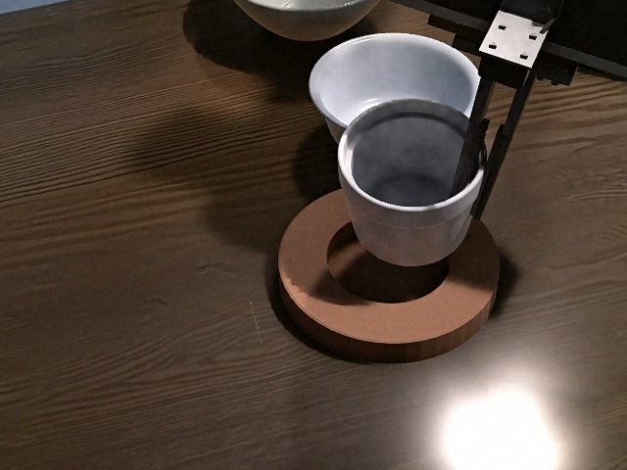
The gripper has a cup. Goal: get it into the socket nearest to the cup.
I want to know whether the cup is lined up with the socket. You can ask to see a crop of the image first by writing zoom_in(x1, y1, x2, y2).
zoom_in(300, 40, 560, 300)
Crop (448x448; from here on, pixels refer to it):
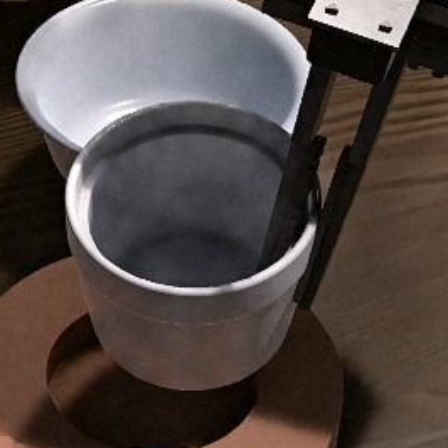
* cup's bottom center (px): [190, 312]
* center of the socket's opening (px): [152, 373]
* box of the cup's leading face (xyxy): [94, 237, 288, 392]
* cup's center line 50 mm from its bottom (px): [192, 223]
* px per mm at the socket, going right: 2.8
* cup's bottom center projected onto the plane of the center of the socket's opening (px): [187, 347]
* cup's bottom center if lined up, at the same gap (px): [154, 338]
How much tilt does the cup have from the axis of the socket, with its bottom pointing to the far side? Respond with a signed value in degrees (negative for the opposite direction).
8
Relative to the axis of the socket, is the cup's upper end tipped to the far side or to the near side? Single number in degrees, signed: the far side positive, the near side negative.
-8
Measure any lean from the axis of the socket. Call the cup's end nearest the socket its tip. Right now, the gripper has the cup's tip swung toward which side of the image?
Right
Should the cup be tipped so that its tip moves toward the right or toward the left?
Its tip should move toward the left.
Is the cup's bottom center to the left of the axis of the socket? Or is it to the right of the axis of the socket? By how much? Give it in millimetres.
right, 12 mm
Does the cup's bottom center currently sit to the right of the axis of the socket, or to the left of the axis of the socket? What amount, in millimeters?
right, 12 mm
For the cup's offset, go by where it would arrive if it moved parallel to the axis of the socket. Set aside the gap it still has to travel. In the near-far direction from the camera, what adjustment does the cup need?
Move it nearer the camera.
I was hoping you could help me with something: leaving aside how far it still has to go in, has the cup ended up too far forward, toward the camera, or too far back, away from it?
back
